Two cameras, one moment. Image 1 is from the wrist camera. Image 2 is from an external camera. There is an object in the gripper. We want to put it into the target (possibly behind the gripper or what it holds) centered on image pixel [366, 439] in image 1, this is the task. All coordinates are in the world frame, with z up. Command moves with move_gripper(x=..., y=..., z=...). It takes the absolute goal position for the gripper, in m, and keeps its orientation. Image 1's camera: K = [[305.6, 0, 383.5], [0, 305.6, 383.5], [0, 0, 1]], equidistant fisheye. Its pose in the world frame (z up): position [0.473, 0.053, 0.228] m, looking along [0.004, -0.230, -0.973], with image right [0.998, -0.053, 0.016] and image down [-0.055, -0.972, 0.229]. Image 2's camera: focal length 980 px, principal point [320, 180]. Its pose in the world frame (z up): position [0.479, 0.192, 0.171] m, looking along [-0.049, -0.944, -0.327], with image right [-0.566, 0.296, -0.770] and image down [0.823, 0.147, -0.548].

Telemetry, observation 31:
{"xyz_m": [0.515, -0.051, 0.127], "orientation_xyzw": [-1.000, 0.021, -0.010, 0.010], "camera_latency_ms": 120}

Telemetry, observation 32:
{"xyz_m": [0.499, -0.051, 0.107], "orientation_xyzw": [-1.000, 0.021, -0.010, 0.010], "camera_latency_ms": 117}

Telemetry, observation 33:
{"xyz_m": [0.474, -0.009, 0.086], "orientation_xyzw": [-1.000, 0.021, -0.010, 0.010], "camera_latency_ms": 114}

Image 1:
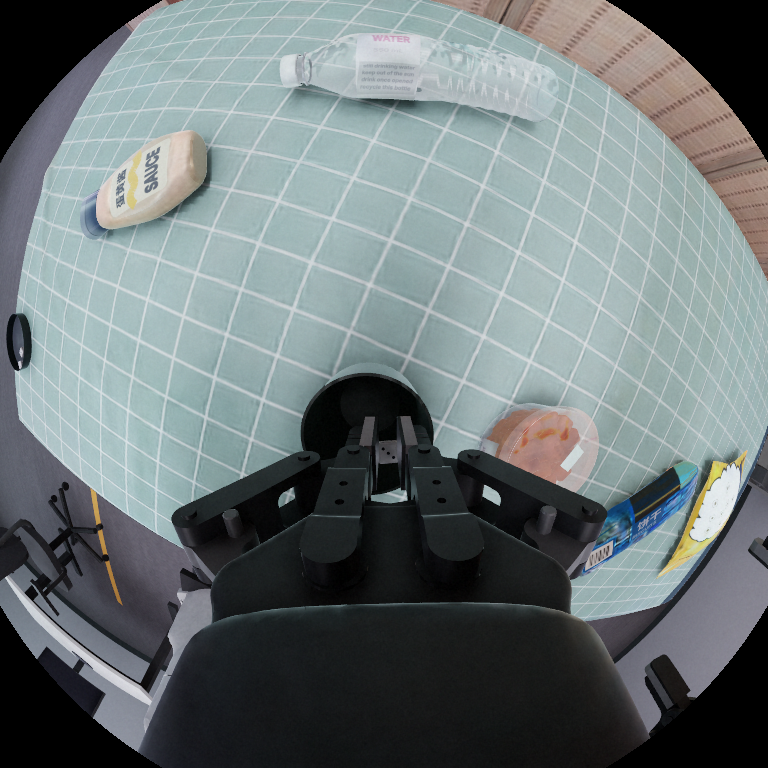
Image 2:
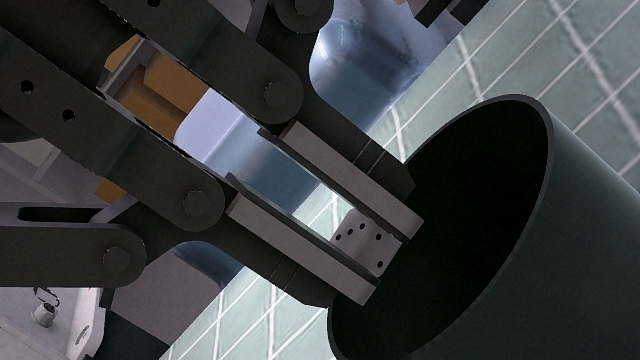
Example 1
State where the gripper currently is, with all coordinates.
[0.474, -0.009, 0.086]
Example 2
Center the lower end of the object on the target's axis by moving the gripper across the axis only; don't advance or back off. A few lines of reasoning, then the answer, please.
Now at [0.474, -0.009, 0.086]
Move by [-0.012, 0.005, 0.000]
x: 0.474 - 0.012 = 0.462
y: -0.009 + 0.005 = -0.004
z: 0.086 + 0.000 = 0.086
Answer: move_gripper(x=0.462, y=-0.004, z=0.086)
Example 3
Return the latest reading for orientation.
[-1.000, 0.021, -0.010, 0.010]
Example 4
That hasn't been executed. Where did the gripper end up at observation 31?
[0.515, -0.051, 0.127]
